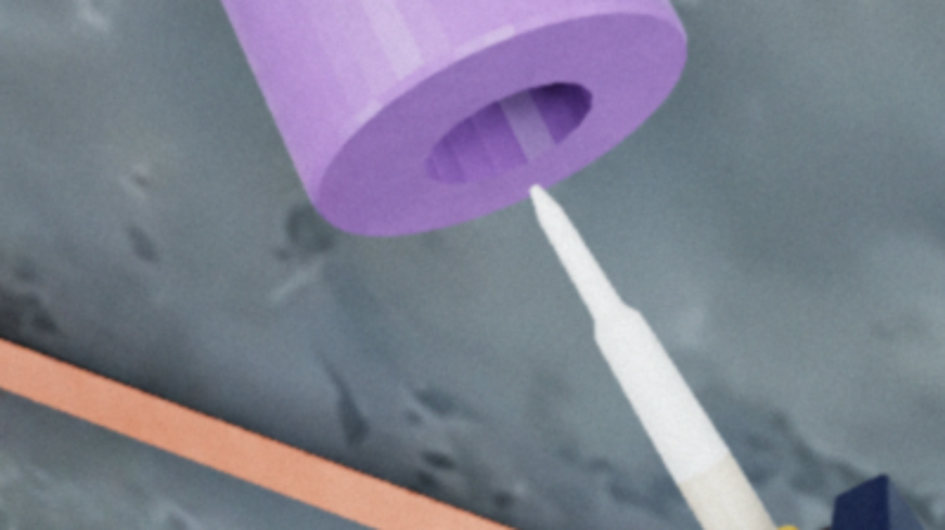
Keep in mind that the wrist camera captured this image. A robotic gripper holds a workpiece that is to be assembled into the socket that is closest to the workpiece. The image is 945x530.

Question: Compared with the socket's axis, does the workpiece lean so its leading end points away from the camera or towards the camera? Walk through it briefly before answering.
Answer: If it were straight, the workpiece would be seen about 71° from end-on
It's seen about 82° from end-on
Its tail end leans 82 - 71 = 11° away from the camera, so its leading end points towards the camera
So: Towards
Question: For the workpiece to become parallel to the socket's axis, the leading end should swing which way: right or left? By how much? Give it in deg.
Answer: Right, 5°
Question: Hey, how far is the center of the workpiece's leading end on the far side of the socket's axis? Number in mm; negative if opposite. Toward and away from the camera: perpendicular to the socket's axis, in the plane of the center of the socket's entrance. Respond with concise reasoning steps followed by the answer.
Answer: Leading end at [533, 187], socket at [510, 135]
Gap along the axis ≈ 5.0 mm
Pushed straight in, it lands at [500, 119]
Its miss has a component of 18.9 px towards the camera
Scale that way ≈ 6.01 px/mm
Offset = 18.9 / 6.01 = 3.1 mm
So: -3.1
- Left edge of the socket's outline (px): [426, 176]
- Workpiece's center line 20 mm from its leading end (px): [702, 466]
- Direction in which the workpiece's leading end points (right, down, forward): [-0.52, -0.86, 0.03]
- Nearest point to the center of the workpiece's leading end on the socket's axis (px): [542, 200]
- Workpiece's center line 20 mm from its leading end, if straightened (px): [681, 482]
